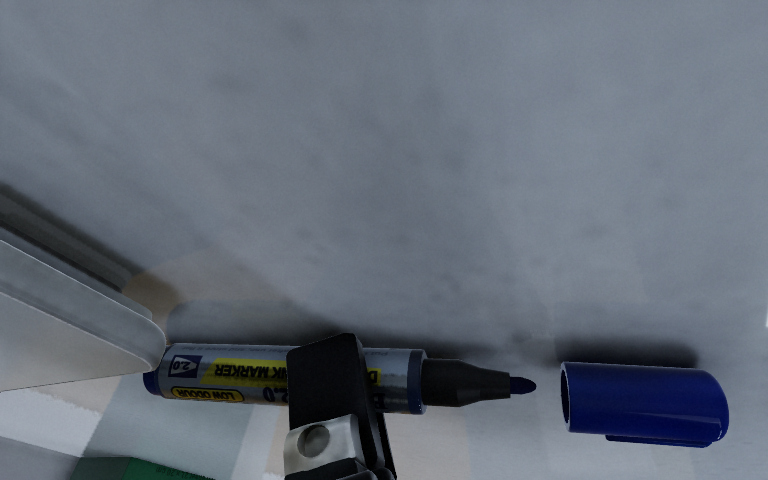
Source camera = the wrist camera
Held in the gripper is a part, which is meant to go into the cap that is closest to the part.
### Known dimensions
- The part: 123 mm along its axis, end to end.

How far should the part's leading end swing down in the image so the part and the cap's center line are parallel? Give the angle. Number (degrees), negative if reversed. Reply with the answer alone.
1
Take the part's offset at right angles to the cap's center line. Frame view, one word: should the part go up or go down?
down
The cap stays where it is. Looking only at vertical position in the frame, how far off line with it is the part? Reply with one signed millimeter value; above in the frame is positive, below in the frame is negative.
+2 mm
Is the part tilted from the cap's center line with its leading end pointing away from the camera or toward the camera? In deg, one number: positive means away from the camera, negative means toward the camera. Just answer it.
-1
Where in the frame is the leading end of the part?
(536, 386)
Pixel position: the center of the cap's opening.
(564, 396)
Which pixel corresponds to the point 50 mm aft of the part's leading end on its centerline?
(361, 378)
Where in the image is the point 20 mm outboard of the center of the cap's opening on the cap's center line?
(488, 391)
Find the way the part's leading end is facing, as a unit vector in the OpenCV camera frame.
[0.97, -0.04, -0.25]
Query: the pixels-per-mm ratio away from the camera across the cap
0.5
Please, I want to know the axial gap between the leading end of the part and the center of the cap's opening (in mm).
7 mm
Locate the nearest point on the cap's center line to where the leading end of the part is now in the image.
(537, 394)
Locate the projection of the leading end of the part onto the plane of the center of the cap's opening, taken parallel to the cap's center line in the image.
(564, 387)
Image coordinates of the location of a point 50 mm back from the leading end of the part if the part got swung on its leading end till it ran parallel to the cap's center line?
(361, 376)
